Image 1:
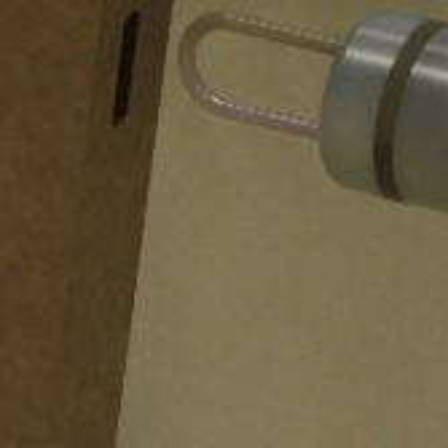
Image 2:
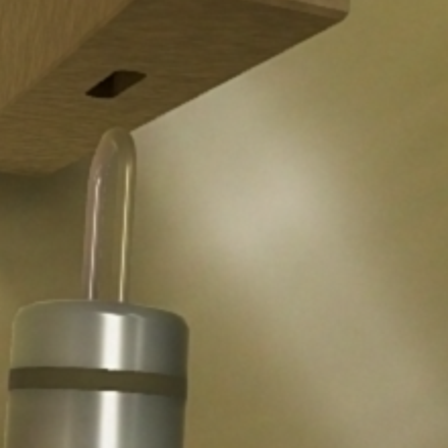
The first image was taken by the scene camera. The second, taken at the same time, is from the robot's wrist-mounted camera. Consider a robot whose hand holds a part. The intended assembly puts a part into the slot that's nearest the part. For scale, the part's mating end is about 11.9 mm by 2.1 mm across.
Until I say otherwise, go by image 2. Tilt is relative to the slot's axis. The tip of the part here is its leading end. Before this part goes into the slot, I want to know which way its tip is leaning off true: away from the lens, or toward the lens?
Away from the lens
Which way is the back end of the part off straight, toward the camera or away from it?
Toward the camera, by 6°.
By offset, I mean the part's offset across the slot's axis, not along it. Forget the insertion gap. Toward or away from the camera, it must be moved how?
Away from the camera
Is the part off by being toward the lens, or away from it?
Toward the lens, 4.4 mm.
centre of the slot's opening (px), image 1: (125,69)
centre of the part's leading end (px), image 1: (177,53)
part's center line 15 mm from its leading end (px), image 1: (306,84)
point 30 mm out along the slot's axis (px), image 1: (383,152)
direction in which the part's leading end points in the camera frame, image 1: [-0.87, -0.25, 0.42]
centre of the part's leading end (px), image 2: (114,129)
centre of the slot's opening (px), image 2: (114,85)
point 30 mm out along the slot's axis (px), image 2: (100,342)
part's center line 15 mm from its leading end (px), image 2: (106,261)
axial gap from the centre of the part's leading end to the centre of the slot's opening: 6.2 mm
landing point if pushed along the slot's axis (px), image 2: (117,74)
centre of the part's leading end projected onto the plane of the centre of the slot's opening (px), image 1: (125,36)
